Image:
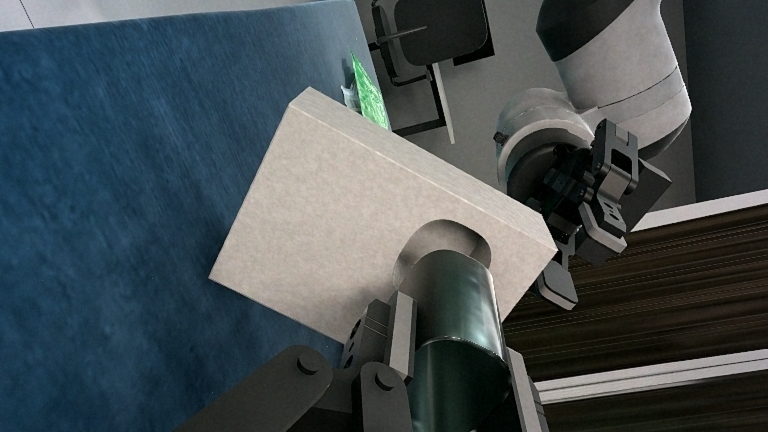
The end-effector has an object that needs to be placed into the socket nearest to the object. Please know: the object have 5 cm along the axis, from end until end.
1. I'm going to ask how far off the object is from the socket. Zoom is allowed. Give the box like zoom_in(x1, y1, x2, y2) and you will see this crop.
zoom_in(250, 122, 560, 432)
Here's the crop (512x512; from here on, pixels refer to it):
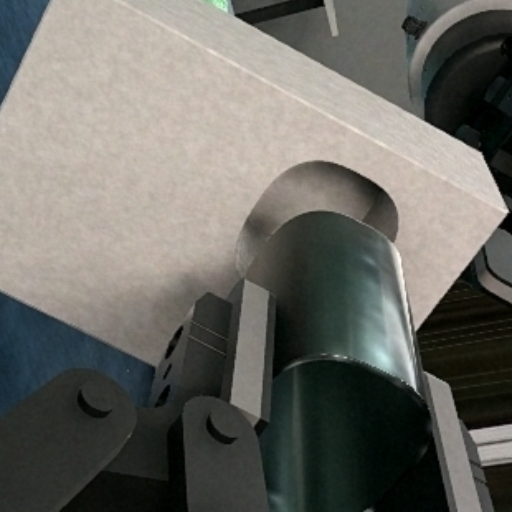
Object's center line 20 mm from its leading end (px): (319, 340)
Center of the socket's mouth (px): (315, 240)
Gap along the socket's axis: 11.4 mm
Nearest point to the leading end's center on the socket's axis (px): (316, 265)

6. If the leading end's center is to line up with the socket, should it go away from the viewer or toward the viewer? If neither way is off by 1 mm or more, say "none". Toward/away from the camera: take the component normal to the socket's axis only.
Toward
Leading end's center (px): (318, 284)
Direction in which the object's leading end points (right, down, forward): [0.09, -0.42, 0.90]

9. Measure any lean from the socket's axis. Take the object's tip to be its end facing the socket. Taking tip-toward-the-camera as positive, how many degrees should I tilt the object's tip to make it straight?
-1.5 degrees

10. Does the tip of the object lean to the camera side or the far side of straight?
It leans to the camera side, by 1.5°.
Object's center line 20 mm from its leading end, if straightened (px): (320, 337)
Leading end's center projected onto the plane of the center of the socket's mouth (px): (317, 258)
